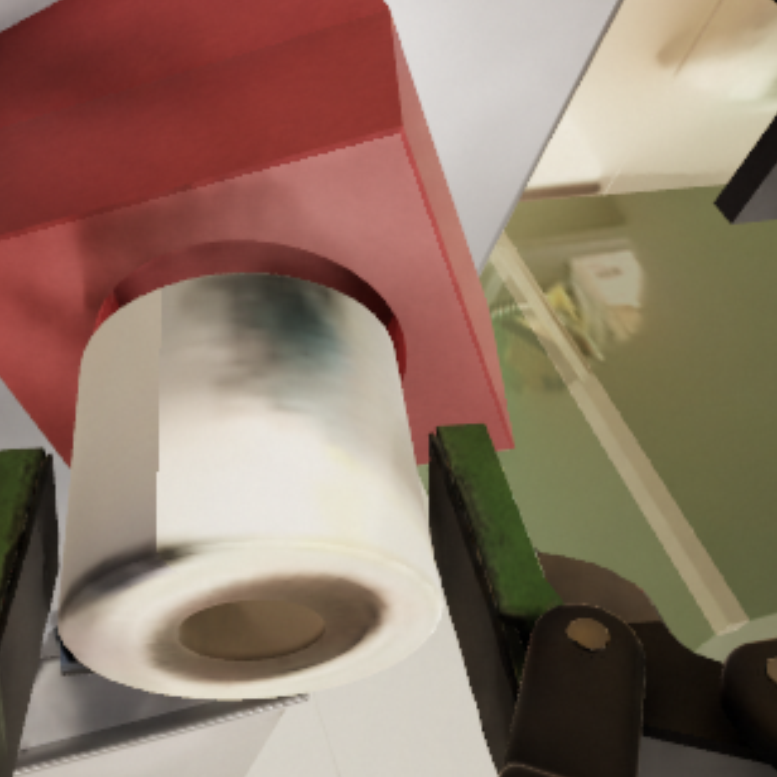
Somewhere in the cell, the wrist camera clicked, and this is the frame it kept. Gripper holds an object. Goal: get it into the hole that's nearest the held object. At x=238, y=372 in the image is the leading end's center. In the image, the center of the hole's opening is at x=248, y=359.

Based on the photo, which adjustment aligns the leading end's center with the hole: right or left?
right
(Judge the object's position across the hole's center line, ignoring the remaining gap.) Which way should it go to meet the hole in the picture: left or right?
Right
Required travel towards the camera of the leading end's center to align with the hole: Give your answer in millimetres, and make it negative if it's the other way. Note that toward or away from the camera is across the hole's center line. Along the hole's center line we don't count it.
-6
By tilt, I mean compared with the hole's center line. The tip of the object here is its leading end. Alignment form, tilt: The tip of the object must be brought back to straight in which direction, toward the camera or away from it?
The tip must be brought back 6° away from the camera.
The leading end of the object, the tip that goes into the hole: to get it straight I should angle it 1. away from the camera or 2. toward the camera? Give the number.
1
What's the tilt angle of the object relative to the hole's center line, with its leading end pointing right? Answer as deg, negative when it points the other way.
-7
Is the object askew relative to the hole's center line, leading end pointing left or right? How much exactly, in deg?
left, 7°
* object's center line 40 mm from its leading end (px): x=249, y=587
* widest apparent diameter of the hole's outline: 313 px
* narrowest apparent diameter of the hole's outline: 214 px
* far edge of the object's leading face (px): x=229, y=455
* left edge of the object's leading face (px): x=80, y=373
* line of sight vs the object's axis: 55°
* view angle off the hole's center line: 48°
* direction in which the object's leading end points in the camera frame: [-0.04, -0.69, 0.73]
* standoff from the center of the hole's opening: 9 mm
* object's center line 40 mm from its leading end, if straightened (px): x=220, y=572
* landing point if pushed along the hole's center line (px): x=241, y=337
